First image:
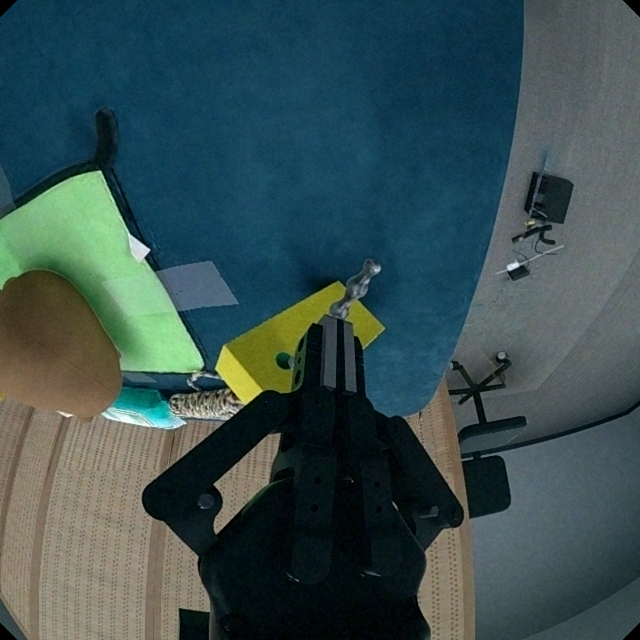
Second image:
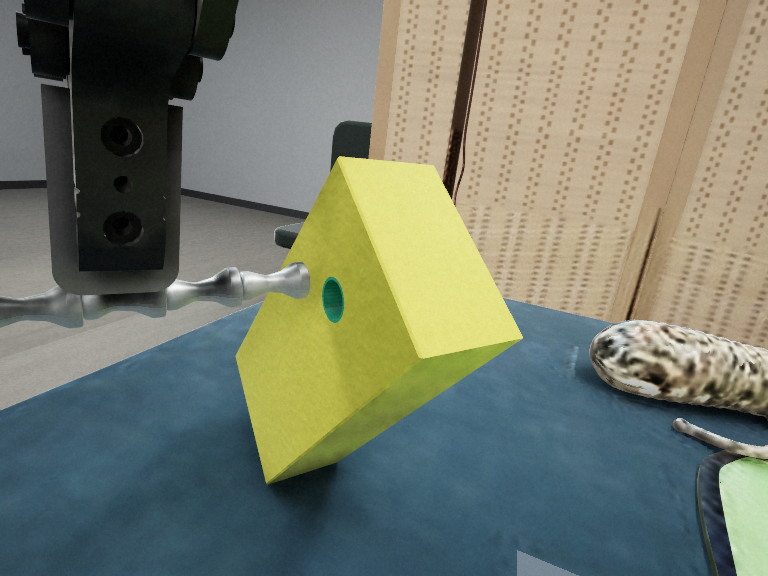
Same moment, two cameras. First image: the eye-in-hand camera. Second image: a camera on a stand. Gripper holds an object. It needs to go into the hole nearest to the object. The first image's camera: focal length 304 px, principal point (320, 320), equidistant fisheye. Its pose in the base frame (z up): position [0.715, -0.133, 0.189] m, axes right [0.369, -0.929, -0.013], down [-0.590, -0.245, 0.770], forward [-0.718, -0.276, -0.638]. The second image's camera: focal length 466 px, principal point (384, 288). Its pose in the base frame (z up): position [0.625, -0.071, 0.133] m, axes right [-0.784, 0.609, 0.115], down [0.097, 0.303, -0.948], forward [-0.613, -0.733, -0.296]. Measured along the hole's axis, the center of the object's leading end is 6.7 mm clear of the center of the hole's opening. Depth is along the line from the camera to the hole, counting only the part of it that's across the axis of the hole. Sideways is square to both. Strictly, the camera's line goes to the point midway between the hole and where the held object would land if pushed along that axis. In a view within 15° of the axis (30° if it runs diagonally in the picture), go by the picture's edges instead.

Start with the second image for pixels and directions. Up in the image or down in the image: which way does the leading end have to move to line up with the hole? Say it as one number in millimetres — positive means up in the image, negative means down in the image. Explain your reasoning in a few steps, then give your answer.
Leading end at (303, 280), hole at (332, 299)
Gap along the axis ≈ 6.7 mm
Pushed straight in, it lands at (326, 278)
Its miss has a component of 21.9 px up in the image
Scale that way ≈ 3.69 px/mm
Offset = 21.9 / 3.69 = 5.9 mm
So: -5.9
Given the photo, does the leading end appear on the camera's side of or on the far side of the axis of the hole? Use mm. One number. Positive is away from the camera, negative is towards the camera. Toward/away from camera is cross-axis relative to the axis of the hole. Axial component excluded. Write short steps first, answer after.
The second image: leading end at (303, 280), hole at (332, 299)
The first image: leading end at (295, 364), hole at (284, 361)
Let g be the gap along the axis, d the offset away from the second image's camera, and s the offset downward in the second image
s ≈ -5.9 mm
In the second image it looks 7.1 mm out along the axis: 0.89 g + 0.46 d + 0.01 s = 7.1
In the first image it looks 6.2 mm across the axis (right is positive): 0.69 d - 0.73 s = 6.2
Solving: g = 6.6 mm, d = 2.7 mm
So: 2.7
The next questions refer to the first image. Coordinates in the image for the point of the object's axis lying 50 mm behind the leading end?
(335, 313)
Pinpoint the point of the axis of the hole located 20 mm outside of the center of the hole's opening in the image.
(297, 344)
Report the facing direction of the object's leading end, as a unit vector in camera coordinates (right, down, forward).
[-0.44, 0.59, 0.68]
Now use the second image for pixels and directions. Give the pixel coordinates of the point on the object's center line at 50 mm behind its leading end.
(79, 301)
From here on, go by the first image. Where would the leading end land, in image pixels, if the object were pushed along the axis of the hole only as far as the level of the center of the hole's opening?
(291, 369)
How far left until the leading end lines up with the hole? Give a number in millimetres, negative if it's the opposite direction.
6.3
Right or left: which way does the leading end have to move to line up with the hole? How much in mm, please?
left, 6.3 mm
